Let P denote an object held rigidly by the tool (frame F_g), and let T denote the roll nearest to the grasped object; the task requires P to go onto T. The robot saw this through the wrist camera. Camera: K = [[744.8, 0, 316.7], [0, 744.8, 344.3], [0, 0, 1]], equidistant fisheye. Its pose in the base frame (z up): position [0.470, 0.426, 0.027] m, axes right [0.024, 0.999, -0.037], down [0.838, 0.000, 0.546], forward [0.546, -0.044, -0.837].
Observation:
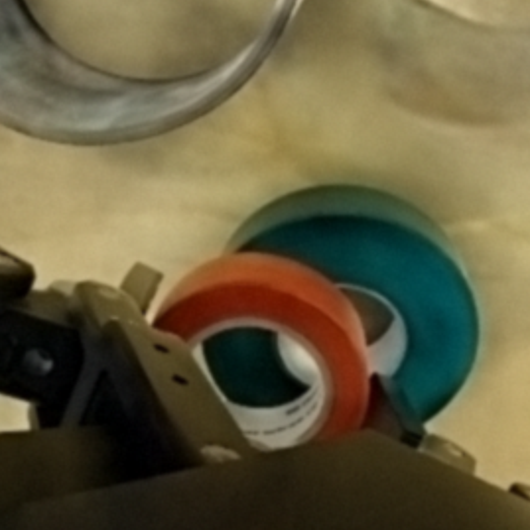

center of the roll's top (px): [339, 343]
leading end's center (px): [257, 352]
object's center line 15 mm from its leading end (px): [252, 383]
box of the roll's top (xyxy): [201, 214, 478, 450]
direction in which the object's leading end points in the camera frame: [0.01, -0.46, 0.89]
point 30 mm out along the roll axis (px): [338, 416]
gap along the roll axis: 11 mm
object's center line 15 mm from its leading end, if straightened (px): [251, 388]
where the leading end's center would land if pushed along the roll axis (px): [262, 328]
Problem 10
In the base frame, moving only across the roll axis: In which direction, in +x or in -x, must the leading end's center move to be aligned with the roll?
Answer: +x
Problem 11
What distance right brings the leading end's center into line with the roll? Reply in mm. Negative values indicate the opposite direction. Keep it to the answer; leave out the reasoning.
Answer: +20
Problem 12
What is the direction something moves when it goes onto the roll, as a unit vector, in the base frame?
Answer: [0.00, 0.00, -1.00]
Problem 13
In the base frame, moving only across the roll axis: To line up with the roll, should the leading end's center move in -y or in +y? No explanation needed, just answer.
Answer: +y
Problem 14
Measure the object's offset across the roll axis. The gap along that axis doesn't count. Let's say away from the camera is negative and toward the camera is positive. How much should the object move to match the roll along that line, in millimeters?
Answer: -2 mm
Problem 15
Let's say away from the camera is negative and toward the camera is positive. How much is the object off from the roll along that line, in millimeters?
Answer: +2 mm
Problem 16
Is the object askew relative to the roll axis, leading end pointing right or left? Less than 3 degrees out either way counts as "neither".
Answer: neither
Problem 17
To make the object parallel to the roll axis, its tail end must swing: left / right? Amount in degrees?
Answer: left, 1 degree
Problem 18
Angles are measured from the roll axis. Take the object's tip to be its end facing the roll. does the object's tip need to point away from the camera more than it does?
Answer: no
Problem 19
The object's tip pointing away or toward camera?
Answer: away
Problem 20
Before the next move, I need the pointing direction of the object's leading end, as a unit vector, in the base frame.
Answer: [0.10, -0.03, -0.99]
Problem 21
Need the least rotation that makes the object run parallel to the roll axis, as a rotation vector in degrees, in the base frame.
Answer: [2, 5, 0]
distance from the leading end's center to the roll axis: 20 mm
